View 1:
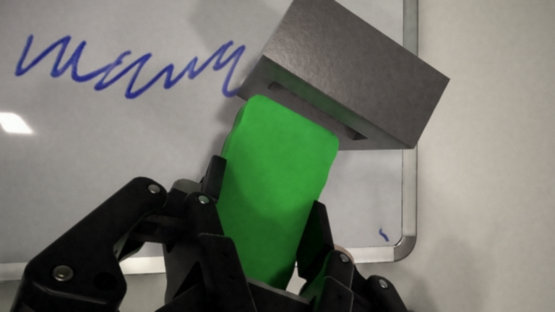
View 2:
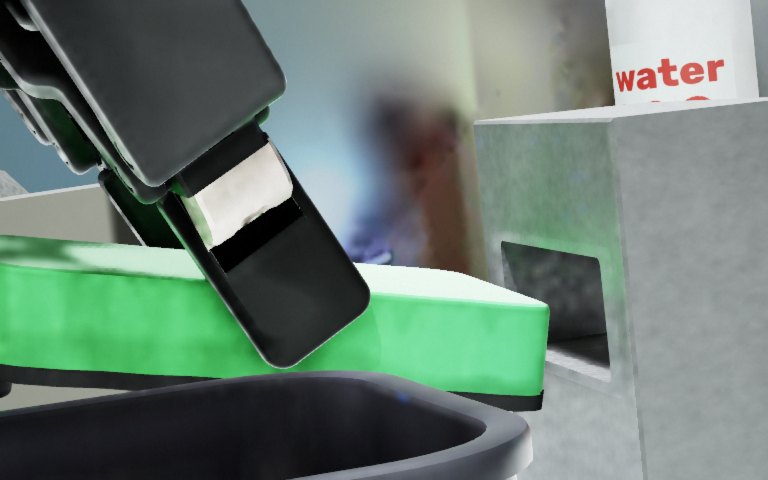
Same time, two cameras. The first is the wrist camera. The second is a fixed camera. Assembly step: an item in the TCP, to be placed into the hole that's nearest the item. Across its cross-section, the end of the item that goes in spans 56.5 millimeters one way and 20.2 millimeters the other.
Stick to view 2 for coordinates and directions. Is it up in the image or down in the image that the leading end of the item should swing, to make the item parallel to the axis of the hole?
Up
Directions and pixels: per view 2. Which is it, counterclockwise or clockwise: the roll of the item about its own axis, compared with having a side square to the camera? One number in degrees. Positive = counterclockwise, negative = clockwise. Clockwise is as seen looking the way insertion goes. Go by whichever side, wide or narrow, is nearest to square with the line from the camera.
-8
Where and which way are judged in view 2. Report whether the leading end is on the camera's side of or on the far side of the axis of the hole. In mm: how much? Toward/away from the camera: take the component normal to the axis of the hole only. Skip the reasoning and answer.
Far side, 10 mm
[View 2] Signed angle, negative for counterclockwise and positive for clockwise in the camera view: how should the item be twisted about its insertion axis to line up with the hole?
-3°
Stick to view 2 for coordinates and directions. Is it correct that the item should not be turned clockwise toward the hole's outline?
Yes
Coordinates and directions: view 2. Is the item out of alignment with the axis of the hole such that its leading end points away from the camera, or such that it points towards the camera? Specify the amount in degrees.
Away, 6 degrees
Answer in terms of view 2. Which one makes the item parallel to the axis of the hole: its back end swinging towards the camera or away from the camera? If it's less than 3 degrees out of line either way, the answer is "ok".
Away
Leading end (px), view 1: [293, 117]
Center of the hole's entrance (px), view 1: [316, 112]
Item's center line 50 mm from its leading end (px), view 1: [259, 201]
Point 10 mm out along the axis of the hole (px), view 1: [307, 128]
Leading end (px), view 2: [503, 337]
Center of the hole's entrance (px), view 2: [551, 306]
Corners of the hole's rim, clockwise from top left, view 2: [499, 240], [600, 258], [611, 383], [510, 347]
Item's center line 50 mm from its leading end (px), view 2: [261, 321]
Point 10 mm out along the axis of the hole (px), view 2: [503, 313]
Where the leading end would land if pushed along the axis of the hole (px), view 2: [539, 332]
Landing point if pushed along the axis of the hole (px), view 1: [299, 105]
